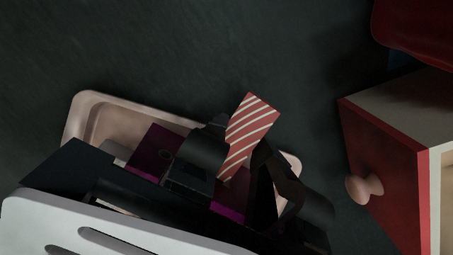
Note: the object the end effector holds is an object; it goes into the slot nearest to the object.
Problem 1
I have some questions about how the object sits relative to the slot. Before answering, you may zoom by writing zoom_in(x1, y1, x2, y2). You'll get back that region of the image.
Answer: zoom_in(130, 70, 280, 220)
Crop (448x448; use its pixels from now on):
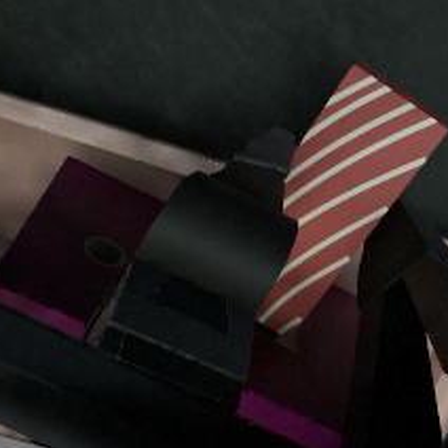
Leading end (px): (249, 305)
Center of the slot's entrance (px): (244, 315)
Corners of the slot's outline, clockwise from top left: (201, 284), (287, 324), (288, 347), (198, 306)
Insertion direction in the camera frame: [-0.51, 0.79, 0.35]
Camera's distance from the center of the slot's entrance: 19.5 cm
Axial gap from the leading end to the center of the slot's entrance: 3 mm
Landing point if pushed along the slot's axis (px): (244, 313)
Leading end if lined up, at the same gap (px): (249, 307)

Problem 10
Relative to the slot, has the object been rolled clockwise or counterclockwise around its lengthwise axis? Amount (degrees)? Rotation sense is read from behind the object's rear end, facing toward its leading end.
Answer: Clockwise, 11.5°

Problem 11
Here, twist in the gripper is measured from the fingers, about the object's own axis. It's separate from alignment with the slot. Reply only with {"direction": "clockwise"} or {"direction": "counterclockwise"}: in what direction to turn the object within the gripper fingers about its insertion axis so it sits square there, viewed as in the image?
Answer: {"direction": "counterclockwise"}

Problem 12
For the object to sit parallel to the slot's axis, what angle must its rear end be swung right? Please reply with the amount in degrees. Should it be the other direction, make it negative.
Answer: -1.2
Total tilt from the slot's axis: 1.2°
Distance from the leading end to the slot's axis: 1 mm
